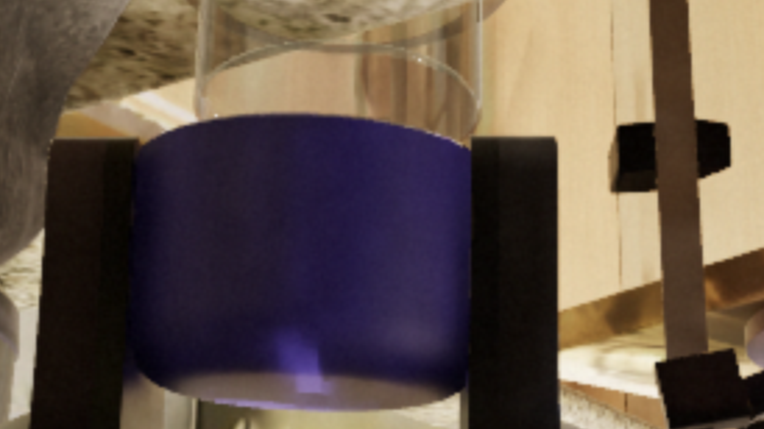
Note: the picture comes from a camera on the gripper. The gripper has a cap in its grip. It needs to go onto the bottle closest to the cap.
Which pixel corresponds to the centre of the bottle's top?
(336, 114)

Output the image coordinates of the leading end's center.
(313, 168)

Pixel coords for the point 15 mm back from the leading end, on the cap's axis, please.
(305, 335)

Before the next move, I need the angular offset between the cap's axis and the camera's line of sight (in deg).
73

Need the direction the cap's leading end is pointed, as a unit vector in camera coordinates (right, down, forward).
[0.04, -0.97, 0.26]

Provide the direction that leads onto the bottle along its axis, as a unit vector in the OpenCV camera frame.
[0.03, -0.94, 0.33]

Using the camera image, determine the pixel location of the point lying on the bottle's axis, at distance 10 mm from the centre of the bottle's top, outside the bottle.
(333, 221)

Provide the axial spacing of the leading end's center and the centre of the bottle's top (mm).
4.2

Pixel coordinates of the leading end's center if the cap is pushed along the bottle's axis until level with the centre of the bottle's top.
(314, 124)

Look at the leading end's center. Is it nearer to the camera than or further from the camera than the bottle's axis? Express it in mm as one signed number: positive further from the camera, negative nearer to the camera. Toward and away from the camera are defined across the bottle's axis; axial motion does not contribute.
2.5

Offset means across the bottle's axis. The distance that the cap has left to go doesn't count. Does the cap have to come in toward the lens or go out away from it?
in

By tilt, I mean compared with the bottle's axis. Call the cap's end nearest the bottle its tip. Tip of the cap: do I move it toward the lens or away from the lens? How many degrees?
Away from the lens, 4°

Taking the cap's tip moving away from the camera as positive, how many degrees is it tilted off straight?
-4°
